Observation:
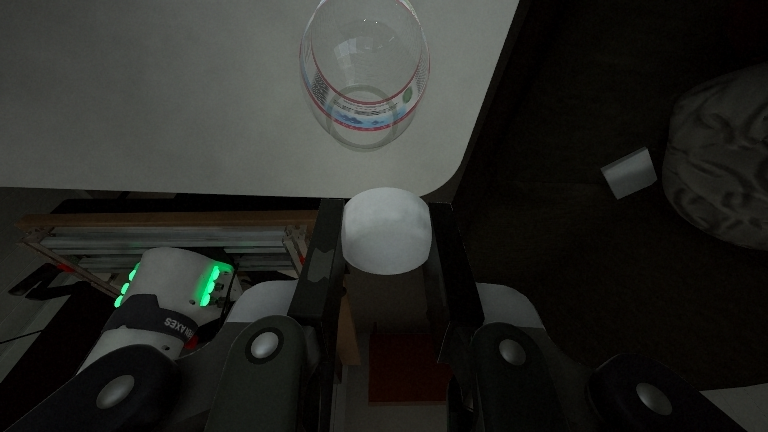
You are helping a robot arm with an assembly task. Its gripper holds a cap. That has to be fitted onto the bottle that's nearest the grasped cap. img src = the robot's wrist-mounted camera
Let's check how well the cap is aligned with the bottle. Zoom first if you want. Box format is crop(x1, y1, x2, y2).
crop(250, 70, 500, 320)
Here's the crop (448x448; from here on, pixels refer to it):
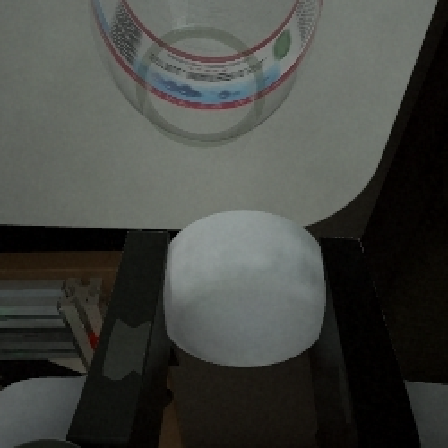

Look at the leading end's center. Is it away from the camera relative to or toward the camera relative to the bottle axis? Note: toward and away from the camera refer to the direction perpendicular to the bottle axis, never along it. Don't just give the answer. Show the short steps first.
Leading end at (244, 270), bottle at (199, 121)
Gap along the axis ≈ 29.9 mm
Pushed straight on, it lands at (240, 165)
Its miss has a component of 43.1 px away from the camera
Scale that way ≈ 4.02 px/mm
Offset = 43.1 / 4.02 = 10.7 mm
Answer: Away

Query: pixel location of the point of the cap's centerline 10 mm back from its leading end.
(244, 315)

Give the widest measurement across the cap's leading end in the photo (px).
162 px

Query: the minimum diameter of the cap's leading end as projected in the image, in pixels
110 px

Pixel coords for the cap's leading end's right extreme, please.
(324, 273)

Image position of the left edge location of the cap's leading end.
(163, 267)

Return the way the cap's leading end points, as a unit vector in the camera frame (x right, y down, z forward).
[0.01, -0.72, 0.69]

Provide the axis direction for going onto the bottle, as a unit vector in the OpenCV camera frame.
[-0.02, -0.76, 0.65]

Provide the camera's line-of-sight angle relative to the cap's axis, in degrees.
47°

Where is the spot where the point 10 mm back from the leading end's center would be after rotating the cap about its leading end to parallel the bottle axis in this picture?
(245, 317)
